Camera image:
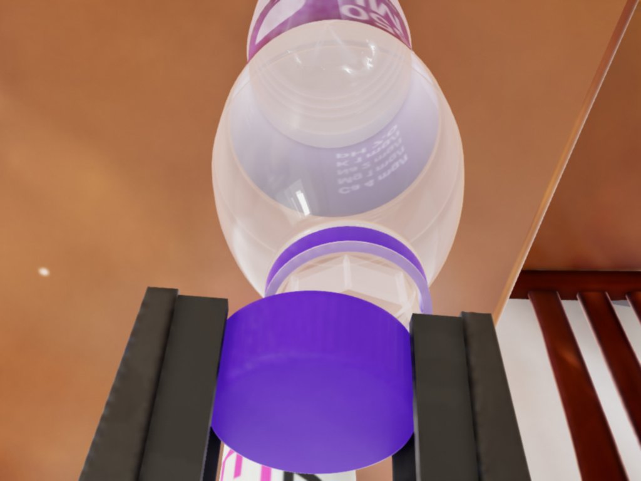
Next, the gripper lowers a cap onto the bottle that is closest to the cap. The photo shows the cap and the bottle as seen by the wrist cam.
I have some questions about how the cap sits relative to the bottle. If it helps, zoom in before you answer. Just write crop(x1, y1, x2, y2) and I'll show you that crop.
crop(90, 60, 490, 460)
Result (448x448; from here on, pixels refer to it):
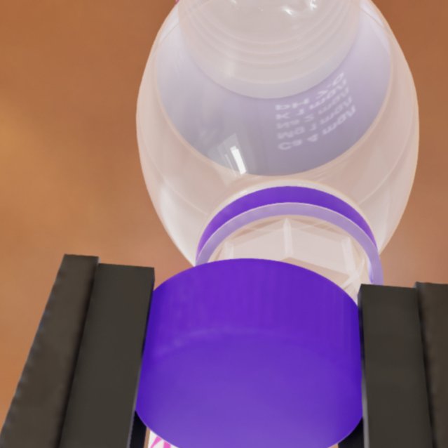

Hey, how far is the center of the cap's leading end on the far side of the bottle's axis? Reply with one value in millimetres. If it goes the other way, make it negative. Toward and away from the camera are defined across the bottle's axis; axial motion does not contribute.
-3.6

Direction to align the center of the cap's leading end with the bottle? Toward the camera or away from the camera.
Away
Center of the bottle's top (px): [290, 321]
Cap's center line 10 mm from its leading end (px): [248, 395]

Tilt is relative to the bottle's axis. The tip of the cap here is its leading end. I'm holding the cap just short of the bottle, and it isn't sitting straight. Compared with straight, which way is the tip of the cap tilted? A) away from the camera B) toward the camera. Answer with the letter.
B

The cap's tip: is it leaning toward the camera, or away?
toward
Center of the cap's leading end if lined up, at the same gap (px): [292, 352]
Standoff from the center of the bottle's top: 6.9 mm

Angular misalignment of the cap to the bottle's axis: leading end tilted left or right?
Right

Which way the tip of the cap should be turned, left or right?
It should be turned to the left.
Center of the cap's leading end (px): [251, 335]
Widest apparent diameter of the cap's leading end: 227 px
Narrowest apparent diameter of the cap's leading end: 143 px
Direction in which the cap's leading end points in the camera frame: [0.03, -0.67, 0.74]
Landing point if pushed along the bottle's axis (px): [251, 304]
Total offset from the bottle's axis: 6.9 mm
